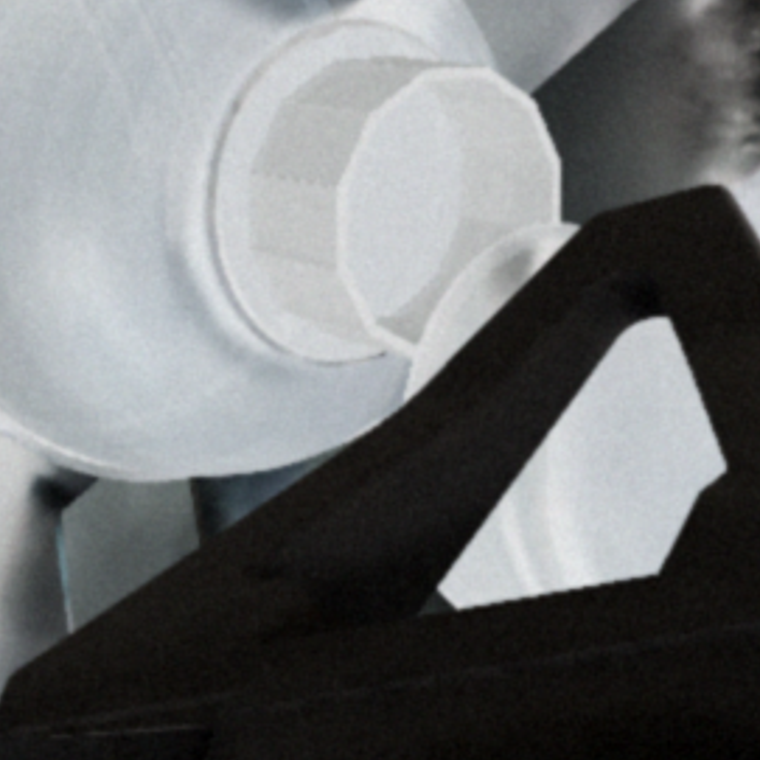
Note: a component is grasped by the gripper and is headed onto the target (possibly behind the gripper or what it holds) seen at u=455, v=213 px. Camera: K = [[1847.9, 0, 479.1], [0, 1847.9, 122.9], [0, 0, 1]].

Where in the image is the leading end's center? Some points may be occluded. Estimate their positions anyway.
(547,424)
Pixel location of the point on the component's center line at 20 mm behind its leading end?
(698,453)
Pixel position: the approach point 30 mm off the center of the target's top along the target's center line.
(634,249)
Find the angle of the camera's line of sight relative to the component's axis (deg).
48.7 degrees
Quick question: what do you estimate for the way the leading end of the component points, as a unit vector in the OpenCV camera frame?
[-0.71, -0.03, 0.70]
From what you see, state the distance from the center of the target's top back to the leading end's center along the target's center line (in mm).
30.1 mm
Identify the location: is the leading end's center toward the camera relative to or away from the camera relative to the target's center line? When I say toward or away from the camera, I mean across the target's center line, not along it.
toward
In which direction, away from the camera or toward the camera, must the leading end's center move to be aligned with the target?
away
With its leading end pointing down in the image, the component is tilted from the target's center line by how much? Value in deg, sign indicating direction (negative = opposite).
4.6
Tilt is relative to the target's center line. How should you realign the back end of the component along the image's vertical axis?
Tilt it down
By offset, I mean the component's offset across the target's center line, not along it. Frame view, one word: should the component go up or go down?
up
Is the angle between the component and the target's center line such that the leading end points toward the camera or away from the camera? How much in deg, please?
toward, 3.0 degrees
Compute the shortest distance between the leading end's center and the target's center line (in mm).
21.4 mm
